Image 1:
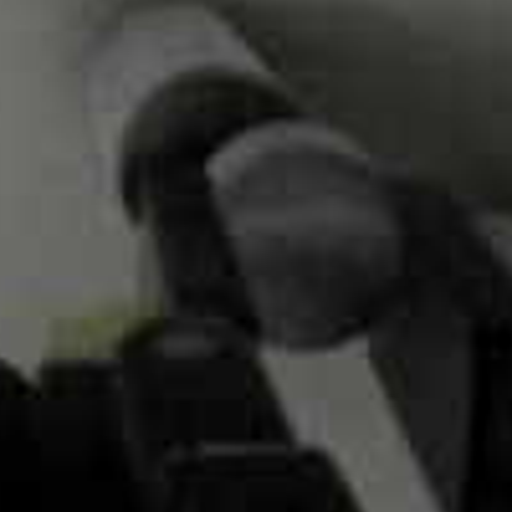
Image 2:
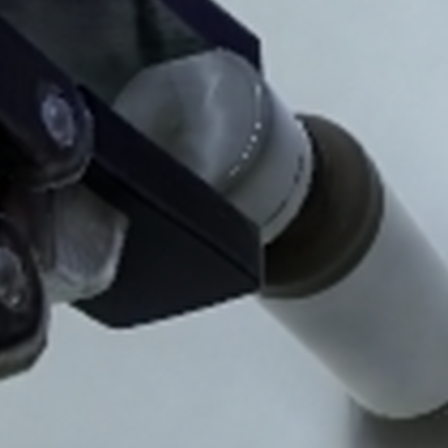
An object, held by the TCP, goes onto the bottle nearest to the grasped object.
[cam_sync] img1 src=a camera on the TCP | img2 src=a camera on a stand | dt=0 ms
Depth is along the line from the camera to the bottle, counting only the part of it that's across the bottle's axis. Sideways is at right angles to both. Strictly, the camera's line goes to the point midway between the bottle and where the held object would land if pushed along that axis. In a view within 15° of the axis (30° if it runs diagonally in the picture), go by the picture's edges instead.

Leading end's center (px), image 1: [285, 218]
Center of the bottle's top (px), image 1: [233, 196]
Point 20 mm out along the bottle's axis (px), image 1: [263, 250]
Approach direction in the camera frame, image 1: [-0.06, -0.17, 0.98]
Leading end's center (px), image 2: [229, 177]
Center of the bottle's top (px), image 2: [255, 165]
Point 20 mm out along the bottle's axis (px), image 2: [186, 89]
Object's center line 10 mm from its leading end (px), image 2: [195, 139]
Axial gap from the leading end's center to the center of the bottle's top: 6.7 mm
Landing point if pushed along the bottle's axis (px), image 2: [251, 200]
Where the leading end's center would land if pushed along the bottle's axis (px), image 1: [275, 201]

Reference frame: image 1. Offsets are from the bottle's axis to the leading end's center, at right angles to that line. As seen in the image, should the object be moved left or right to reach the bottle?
Left

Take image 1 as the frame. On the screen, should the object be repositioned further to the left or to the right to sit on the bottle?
It should be repositioned further to the left.

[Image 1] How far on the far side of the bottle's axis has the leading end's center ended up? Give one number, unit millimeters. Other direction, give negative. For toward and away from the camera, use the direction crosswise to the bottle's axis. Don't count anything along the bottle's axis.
2.9

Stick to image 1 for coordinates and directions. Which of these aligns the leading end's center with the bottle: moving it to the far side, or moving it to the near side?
Near side
